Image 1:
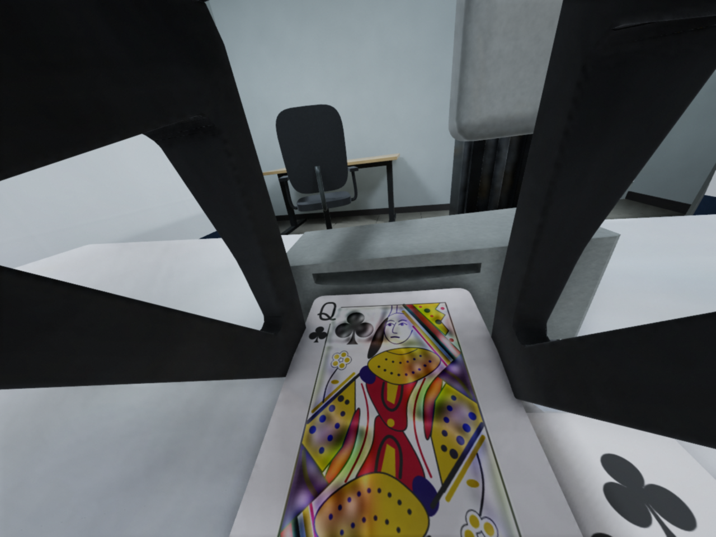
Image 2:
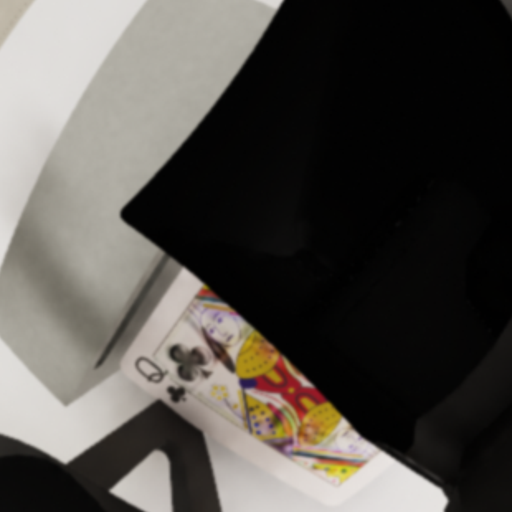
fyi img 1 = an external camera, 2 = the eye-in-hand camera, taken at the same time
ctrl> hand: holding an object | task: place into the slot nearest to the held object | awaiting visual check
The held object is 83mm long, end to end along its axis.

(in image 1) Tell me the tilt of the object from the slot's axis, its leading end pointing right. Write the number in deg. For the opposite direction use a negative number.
+0.8

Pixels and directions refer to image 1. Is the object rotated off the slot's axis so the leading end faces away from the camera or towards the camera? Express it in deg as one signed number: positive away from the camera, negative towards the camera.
-6.9

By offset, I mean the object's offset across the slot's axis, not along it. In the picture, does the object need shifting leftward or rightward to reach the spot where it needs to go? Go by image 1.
It needs shifting rightward.

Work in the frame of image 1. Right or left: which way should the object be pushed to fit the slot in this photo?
It should be pushed to the right.

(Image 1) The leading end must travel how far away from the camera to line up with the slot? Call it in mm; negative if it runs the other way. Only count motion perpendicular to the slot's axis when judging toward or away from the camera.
-4.8

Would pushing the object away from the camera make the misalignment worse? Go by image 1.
Yes
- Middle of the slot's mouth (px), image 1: [392, 275]
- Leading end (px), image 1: [387, 292]
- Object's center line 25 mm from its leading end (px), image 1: [389, 354]
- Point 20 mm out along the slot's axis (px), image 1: [396, 311]
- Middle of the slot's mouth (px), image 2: [150, 283]
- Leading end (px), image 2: [163, 296]
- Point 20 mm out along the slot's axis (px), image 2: [213, 334]
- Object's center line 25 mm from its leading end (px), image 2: [241, 353]
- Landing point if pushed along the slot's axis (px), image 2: [153, 287]
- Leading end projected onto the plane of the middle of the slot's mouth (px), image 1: [387, 287]
